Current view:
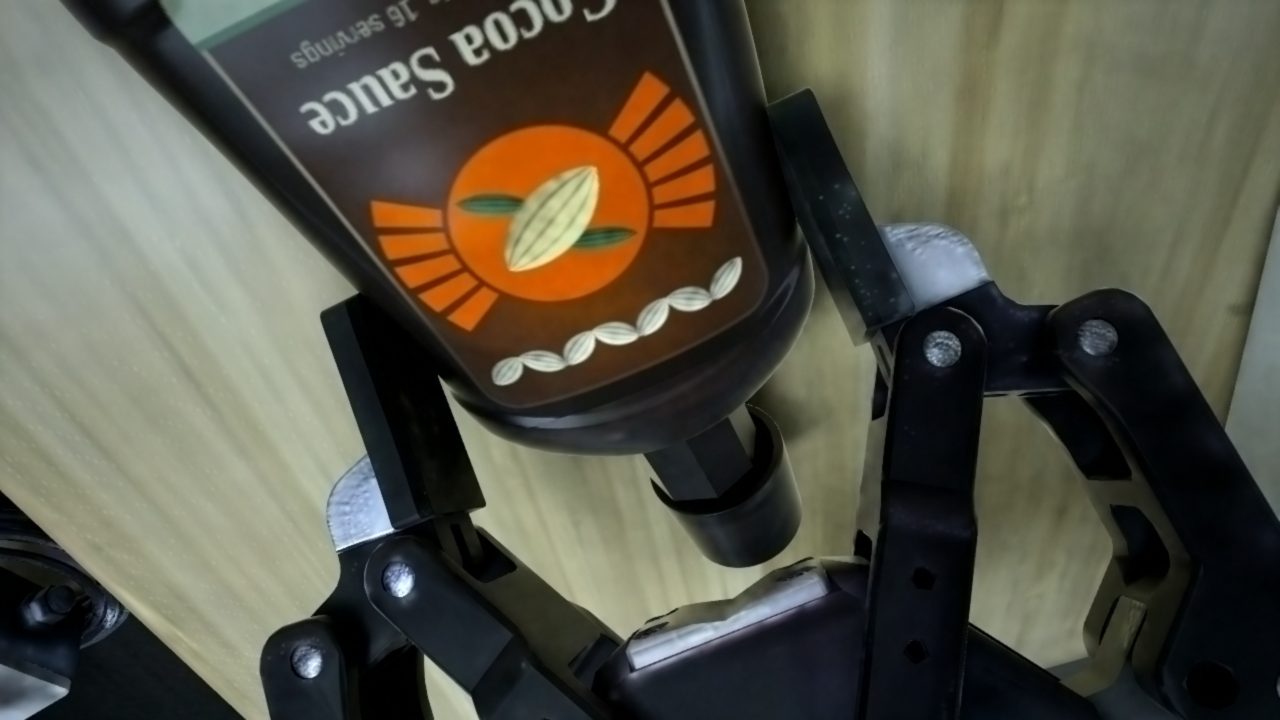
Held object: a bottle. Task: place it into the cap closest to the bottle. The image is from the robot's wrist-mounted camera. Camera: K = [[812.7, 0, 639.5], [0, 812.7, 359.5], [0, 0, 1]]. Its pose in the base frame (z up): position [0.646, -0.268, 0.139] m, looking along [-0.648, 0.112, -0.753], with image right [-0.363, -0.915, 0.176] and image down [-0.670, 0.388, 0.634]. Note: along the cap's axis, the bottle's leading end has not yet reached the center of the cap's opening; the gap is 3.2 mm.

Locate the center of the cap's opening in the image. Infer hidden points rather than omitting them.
[713, 454]
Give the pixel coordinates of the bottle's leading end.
[701, 451]
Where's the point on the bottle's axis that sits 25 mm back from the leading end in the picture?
[662, 383]
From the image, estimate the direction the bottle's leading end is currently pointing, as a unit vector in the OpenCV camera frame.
[0.37, 0.63, 0.68]
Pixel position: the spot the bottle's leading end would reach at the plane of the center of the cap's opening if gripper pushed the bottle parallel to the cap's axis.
[706, 460]
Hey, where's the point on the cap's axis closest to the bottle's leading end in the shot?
[709, 446]
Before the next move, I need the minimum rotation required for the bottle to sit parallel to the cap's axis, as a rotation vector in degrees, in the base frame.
[0, 3, -1]
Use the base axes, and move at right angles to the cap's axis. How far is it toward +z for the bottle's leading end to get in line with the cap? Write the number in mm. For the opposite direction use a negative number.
-1
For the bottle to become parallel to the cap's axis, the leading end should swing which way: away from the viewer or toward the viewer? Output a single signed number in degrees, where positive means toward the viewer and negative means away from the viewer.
2
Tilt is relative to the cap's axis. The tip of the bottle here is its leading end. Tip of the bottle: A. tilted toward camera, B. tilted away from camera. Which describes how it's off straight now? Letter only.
B
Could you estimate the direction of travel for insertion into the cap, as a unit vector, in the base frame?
[-1.00, 0.00, 0.00]
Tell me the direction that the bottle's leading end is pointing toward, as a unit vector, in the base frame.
[-1.00, -0.02, -0.05]
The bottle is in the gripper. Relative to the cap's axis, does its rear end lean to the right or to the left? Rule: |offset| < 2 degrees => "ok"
ok
